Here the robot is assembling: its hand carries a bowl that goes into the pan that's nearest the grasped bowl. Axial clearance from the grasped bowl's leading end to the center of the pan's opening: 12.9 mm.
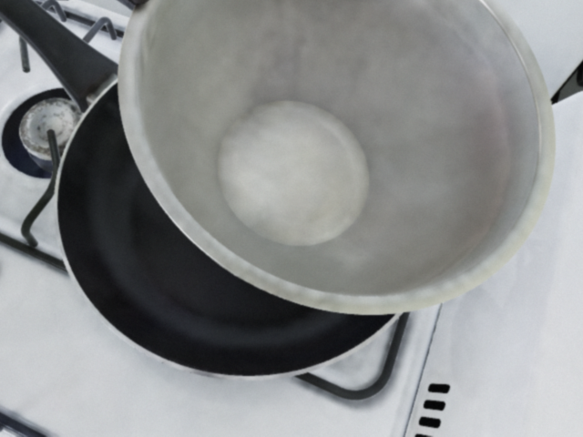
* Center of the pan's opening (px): (250, 177)
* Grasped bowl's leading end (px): (294, 169)
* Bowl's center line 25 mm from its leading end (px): (304, 155)
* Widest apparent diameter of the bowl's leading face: 161 px
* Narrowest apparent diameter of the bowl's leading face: 145 px
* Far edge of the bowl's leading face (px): (301, 99)
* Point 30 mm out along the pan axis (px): (250, 155)
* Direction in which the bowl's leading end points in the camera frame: [-0.18, 0.35, 0.92]
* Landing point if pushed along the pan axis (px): (293, 179)
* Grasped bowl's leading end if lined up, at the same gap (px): (250, 168)
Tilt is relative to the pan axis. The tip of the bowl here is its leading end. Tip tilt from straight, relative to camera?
6.7° away from the camera.
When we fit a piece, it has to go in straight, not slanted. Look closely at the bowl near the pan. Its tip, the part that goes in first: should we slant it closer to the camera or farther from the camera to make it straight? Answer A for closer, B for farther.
A
